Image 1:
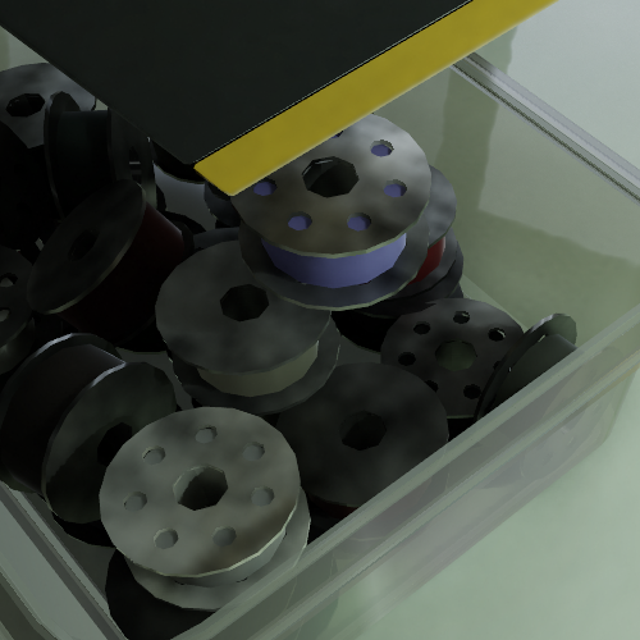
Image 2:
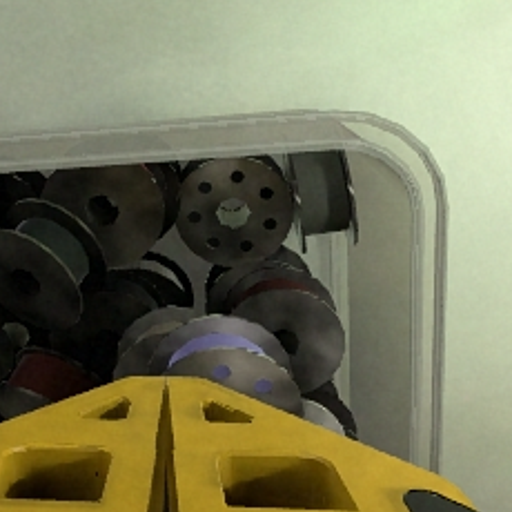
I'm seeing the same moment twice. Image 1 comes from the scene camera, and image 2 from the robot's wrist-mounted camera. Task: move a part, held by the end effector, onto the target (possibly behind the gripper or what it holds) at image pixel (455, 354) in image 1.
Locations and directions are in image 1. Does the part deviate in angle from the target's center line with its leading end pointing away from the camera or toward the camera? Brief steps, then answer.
If it were straight, the part would be seen about 46° from end-on
It's seen about 43° from end-on
Its tail end leans 46 - 43 = 3° toward the camera, so its leading end points away from the camera
Answer: away
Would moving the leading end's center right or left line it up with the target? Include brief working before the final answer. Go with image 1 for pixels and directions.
Leading end at (335, 236), target at (455, 354)
Gap along the axis ≈ 28.4 mm
Pushed straight on, it lands at (357, 391)
Its miss has a component of 100.6 px left
Scale that way ≈ 7.33 px/mm
Offset = 100.6 / 7.33 = 13.7 mm
Answer: right
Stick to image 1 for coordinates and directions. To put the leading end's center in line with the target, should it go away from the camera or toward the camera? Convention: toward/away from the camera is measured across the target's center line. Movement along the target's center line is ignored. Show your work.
Image 1: leading end at (335, 236), target at (455, 354)
Image 2: leading end at (219, 378), target at (233, 213)
Let g be the gap along the axis, d the offset away from image 1's camera, and s the offset to the right in image 1
s ≈ -13.7 mm
In image 1 it looks 13.1 mm out along the axis: 0.63 g + 0.77 d + 0.06 s = 13.1
In image 2 it looks 23.7 mm out along the axis: 0.38 g - 0.57 d - 0.73 s = 23.7
Solving: g = 28.4 mm, d = -5.1 mm
Answer: away
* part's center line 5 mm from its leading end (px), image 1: (332, 203)
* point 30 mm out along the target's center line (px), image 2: (241, 296)
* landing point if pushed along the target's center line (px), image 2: (215, 286)
